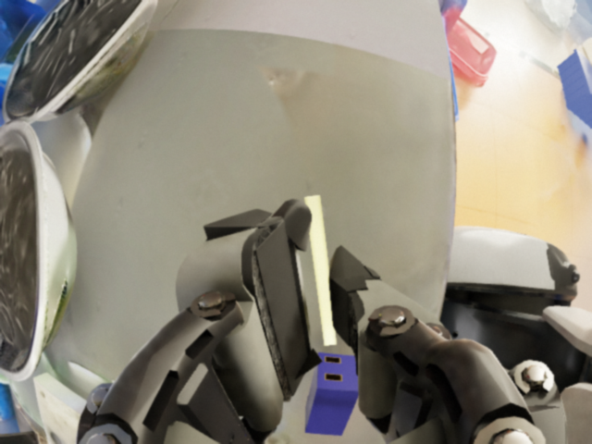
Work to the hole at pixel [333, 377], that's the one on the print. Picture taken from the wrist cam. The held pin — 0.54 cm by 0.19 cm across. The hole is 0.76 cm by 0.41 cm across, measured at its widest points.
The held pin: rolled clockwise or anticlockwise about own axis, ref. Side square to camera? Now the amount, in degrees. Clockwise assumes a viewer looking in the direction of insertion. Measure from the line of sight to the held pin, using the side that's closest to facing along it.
Hard to tell from this view: somewhere between 22 deg clockwise and 11 deg anticlockwise. A closer look or another angle would help.
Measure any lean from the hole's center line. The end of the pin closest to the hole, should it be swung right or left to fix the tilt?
It should be swung left.
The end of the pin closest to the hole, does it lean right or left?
It leans right.
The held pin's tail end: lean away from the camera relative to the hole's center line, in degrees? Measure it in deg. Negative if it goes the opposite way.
-8
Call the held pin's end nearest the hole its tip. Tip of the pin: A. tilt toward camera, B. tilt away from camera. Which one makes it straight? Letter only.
A
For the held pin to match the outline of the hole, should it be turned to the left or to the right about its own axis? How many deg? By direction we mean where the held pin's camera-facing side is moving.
Hard to tell from this view: somewhere between 30 deg left and 3 deg right. A closer look or another angle would help.
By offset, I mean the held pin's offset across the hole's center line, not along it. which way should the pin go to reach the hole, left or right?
right
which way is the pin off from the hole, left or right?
left
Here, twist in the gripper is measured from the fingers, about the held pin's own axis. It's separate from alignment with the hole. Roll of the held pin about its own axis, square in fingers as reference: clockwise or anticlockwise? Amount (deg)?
Hard to tell from this view: somewhere between 15 deg clockwise and 18 deg anticlockwise. I'd look again from closer, or from another side.
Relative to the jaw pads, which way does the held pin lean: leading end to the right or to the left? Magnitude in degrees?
0 deg
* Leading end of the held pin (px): (330, 343)
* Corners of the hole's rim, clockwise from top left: (325, 373), (340, 375), (341, 380), (325, 379)
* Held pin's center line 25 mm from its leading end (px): (325, 298)
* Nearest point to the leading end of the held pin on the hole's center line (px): (342, 344)
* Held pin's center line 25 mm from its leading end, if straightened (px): (340, 295)
